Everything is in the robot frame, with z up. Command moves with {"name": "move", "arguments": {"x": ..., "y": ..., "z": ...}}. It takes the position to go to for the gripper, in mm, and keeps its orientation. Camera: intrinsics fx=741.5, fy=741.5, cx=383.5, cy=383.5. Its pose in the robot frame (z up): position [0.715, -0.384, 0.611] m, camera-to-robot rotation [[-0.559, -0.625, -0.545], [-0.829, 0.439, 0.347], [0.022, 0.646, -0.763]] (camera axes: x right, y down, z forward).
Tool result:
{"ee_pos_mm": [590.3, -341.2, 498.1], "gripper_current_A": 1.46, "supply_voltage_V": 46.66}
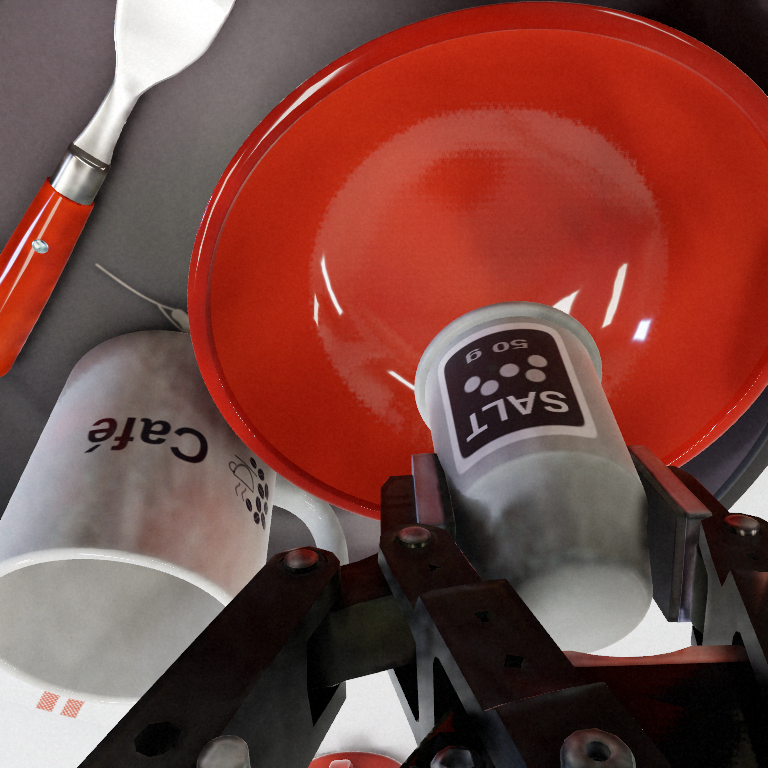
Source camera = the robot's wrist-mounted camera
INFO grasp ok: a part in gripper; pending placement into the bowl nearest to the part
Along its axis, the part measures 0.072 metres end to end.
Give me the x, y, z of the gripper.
[590.3, -341.2, 498.1]
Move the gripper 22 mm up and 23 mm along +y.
{"name": "move", "arguments": {"x": 590.3, "y": -318.2, "z": 520.1}}
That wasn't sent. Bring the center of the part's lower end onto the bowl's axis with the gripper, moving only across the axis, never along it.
{"name": "move", "arguments": {"x": 591.6, "y": -341.3, "z": 498.1}}
